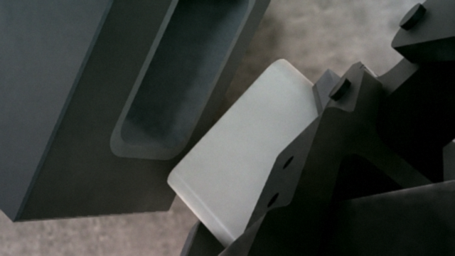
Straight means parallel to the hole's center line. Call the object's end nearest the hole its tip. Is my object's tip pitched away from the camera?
No.
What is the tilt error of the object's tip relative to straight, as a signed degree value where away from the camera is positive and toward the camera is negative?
-9°
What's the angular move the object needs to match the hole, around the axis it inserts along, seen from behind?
11 degrees counterclockwise
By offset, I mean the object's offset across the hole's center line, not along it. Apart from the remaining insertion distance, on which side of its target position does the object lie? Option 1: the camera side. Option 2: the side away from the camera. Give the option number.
2
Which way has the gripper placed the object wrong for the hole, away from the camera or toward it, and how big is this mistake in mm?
Away from the camera, 24 mm.
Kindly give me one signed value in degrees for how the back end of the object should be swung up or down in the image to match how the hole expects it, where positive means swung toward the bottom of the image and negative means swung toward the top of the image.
-13°
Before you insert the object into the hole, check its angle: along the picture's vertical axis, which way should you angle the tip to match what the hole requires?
Down
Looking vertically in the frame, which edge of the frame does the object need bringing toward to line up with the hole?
The top edge
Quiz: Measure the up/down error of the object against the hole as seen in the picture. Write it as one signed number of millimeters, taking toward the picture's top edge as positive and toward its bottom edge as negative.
-9 mm
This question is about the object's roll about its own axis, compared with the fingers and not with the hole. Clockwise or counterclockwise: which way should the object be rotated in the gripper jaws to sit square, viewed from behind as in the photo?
Counterclockwise
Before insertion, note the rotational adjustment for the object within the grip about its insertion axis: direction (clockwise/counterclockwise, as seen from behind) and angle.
Counterclockwise, 12°
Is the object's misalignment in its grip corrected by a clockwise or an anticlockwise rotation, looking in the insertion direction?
Anticlockwise
